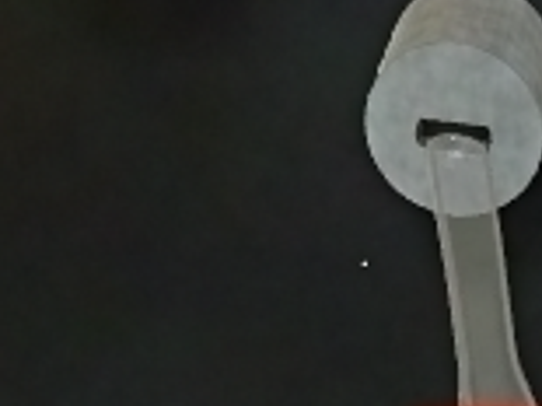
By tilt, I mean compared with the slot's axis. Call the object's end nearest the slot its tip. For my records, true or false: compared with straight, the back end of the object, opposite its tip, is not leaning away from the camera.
True
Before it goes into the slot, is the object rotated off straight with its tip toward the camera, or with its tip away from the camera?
It's rotated with its tip away from the camera.
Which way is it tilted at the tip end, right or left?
left
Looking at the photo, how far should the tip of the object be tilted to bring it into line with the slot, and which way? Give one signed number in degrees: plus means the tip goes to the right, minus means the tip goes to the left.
11°
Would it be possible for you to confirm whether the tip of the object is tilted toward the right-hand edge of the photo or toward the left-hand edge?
It is tilted toward the left-hand edge.
